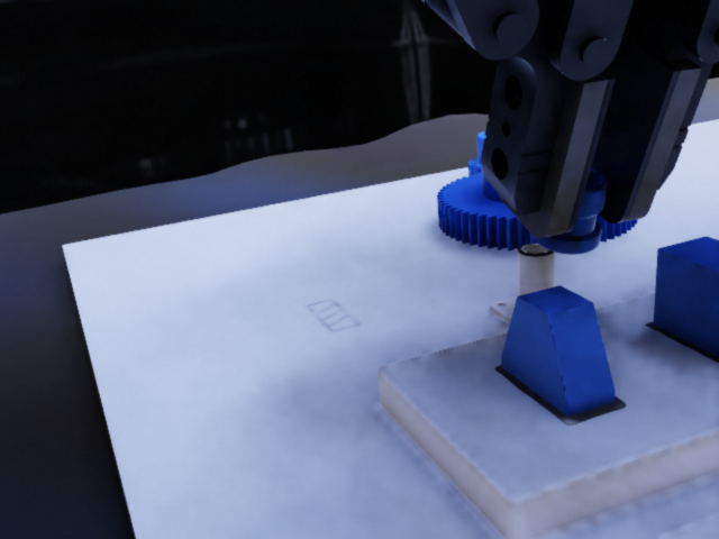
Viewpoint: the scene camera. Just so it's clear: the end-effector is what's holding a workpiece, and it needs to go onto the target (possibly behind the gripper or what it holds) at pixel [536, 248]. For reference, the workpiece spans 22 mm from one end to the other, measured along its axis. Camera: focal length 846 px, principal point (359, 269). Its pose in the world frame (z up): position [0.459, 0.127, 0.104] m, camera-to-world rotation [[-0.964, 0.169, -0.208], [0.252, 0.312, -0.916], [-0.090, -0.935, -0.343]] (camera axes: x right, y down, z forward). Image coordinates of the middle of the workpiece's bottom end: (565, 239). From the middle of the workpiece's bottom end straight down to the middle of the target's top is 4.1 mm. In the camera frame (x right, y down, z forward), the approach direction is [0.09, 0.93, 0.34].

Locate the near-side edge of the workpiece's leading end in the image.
(565, 255)
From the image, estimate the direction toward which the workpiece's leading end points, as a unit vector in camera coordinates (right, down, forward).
[-0.01, 0.85, 0.53]
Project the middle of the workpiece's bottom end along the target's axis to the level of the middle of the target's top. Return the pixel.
(565, 256)
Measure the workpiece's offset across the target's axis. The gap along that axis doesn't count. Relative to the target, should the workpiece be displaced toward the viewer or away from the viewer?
Away from the viewer
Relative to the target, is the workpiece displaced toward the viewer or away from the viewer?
Toward the viewer
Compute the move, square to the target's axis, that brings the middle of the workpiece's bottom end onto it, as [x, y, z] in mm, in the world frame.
[3.2, -8.2, 0.0]
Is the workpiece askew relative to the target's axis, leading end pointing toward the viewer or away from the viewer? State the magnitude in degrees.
11 degrees away
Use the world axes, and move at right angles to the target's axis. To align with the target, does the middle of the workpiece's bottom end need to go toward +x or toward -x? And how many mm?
3 mm +x
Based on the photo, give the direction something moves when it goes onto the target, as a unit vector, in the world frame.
[0.00, 0.00, -1.00]
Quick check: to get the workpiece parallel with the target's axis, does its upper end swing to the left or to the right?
left
